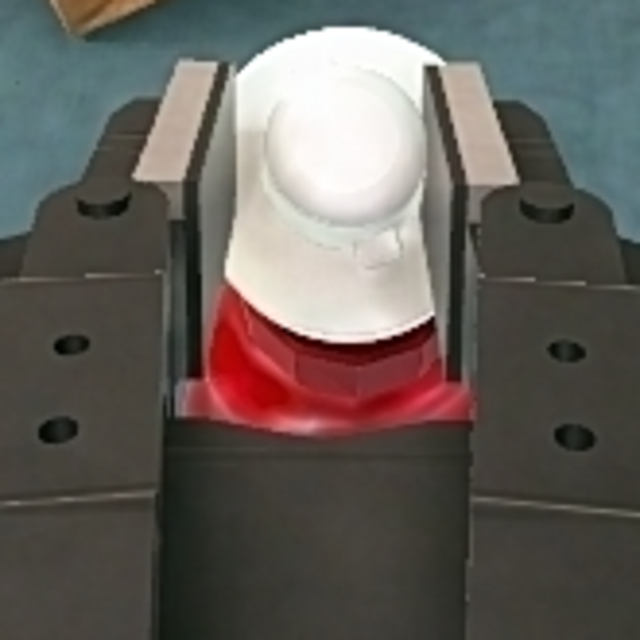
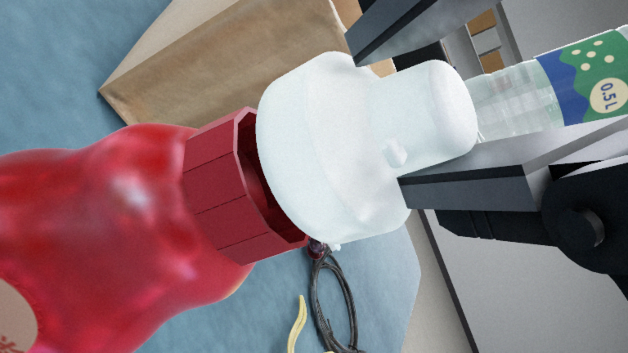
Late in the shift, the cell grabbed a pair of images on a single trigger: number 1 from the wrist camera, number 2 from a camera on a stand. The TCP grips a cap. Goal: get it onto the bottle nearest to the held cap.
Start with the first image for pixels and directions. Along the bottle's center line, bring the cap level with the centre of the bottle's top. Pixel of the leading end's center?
[349, 222]
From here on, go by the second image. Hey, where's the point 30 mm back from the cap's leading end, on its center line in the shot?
[433, 112]
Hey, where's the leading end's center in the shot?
[318, 158]
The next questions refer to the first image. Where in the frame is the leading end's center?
[348, 192]
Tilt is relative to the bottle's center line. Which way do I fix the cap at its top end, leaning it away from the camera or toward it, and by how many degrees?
Away from the camera, 16°
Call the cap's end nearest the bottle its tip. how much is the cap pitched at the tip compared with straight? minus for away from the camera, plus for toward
-16°
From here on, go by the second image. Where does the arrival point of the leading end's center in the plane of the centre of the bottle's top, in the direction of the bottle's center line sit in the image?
[282, 172]
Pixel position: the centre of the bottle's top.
[277, 176]
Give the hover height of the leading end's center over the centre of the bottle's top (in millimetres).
10 mm
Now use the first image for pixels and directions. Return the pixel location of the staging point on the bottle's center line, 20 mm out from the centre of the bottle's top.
[350, 185]
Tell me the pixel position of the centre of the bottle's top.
[351, 246]
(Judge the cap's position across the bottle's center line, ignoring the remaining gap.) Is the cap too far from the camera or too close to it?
Too far from the camera, by 4 mm.
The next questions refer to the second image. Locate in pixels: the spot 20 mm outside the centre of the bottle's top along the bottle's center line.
[353, 146]
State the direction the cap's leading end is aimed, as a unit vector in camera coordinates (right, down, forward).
[-0.76, 0.28, 0.58]
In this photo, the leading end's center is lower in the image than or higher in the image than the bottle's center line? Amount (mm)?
0 mm
